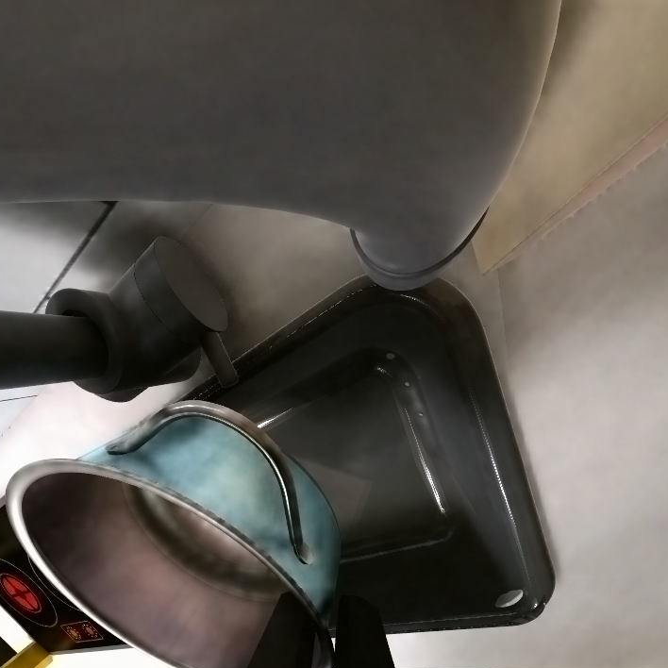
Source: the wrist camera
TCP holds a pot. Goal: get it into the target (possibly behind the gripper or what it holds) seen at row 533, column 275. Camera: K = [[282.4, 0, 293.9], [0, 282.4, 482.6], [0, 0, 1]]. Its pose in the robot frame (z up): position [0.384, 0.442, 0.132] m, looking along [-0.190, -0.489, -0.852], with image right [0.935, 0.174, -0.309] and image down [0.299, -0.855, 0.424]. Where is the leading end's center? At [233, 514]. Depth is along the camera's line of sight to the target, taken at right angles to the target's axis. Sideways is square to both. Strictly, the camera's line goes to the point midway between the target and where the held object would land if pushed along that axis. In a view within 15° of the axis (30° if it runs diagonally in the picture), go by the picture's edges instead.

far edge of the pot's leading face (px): [205, 556]
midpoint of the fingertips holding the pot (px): [327, 609]
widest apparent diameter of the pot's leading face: 196 px
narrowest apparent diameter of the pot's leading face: 127 px
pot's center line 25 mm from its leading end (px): [206, 552]
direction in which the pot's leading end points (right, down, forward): [0.30, -0.56, 0.77]
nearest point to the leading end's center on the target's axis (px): [259, 558]
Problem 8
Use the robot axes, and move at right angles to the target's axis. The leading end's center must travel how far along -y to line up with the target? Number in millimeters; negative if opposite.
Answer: +21.6
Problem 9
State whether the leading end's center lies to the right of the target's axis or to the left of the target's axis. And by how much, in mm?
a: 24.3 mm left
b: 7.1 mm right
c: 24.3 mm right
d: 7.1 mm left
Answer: a
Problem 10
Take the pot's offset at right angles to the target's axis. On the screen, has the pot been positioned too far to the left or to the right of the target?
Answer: It has been positioned too far to the left.
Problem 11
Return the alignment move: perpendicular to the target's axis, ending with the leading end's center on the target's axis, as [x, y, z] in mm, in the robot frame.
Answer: [17.2, -21.6, 0.0]
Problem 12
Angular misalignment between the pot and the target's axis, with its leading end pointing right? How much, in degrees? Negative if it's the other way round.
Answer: -5
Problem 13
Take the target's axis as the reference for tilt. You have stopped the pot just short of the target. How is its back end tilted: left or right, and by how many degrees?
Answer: Right, 5°
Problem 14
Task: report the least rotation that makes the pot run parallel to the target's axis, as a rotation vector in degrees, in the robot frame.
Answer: [-9, -2, 0]
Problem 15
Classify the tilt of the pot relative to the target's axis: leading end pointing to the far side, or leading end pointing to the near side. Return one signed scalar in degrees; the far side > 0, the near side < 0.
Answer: -7
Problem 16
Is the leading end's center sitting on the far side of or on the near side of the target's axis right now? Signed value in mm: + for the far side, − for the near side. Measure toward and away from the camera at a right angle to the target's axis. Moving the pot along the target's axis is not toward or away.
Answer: -13.2
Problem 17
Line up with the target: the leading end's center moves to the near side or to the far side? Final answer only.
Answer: far side
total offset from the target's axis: 27.6 mm
